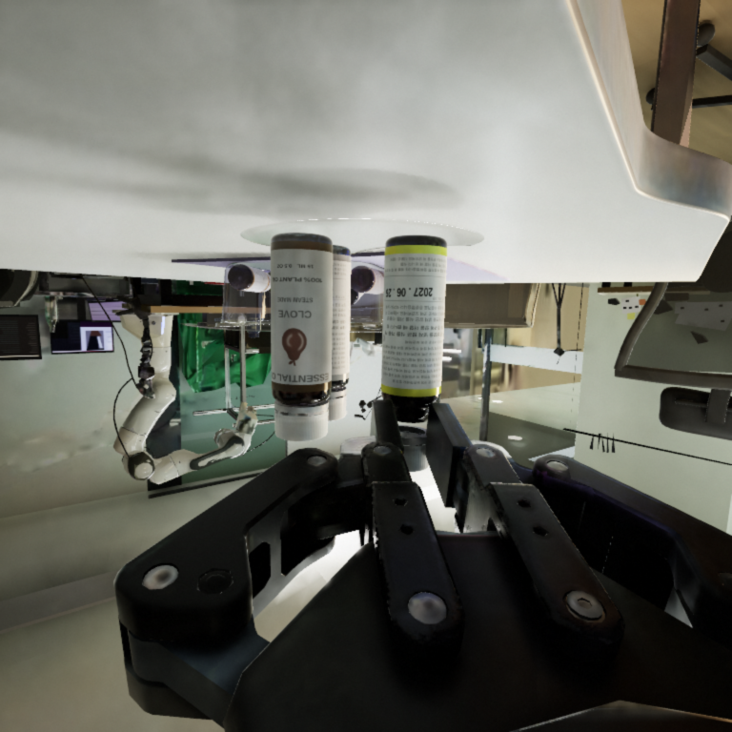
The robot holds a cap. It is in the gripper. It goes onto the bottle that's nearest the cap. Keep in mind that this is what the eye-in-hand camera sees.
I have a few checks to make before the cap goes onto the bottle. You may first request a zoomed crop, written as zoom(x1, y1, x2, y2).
zoom(350, 390, 450, 490)
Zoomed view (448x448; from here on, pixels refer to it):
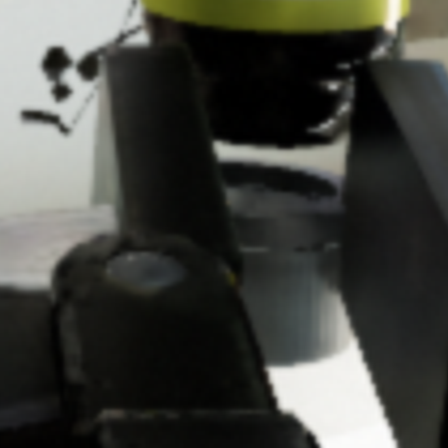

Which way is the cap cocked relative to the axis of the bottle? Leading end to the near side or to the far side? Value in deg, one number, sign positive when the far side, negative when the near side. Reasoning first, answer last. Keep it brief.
Leading end at x=247, y=183
10 mm back along its center line: x=240, y=291
If it were straight, that would be at x=243, y=289
The difference has a component of 1.7 px to the near side
At about 3.66 px/mm, that's 1.7 / 3.66 = 0.5 mm
Its rear end leans asin(0.5 / 10) = 3° that way, so its leading end points to the far side
=> 3
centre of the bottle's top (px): x=268, y=125
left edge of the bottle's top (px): x=178, y=121
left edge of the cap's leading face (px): x=128, y=173
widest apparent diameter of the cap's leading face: 239 px
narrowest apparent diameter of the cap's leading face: 56 px
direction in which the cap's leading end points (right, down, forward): [0.05, -0.99, -0.09]
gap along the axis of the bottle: 5.3 mm
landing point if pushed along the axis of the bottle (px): x=249, y=125
